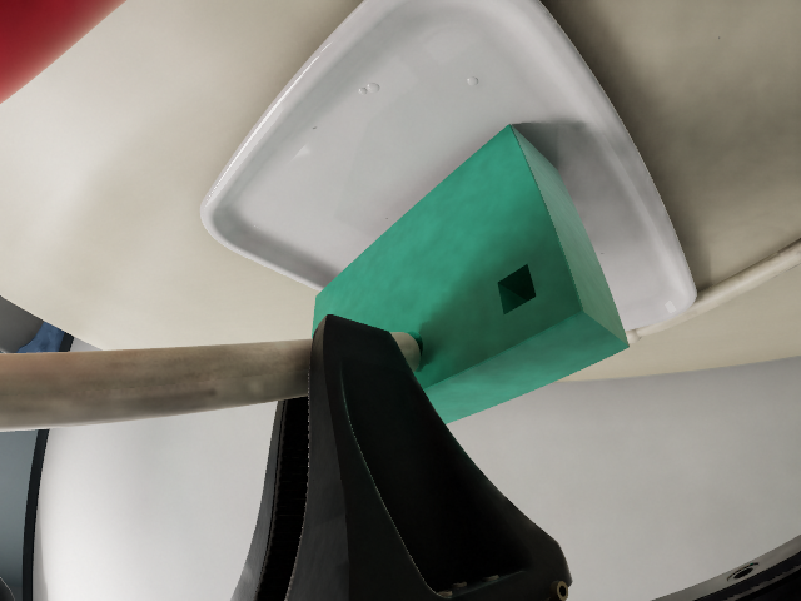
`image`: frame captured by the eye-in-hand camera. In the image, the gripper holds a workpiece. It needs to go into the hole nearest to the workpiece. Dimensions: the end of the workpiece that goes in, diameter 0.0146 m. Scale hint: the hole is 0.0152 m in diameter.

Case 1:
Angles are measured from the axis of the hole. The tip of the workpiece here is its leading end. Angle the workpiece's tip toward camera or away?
toward

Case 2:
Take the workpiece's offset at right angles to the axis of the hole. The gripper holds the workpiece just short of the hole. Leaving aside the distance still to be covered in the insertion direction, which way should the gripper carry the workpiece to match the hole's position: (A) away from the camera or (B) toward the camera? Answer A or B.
A

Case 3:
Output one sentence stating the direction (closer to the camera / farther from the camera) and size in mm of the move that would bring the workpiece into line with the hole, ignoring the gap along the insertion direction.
Move it 3.2 mm farther from the camera.

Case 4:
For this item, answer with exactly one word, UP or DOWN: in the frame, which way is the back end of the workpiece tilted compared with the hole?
DOWN

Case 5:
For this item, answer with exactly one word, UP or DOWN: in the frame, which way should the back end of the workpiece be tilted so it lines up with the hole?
UP
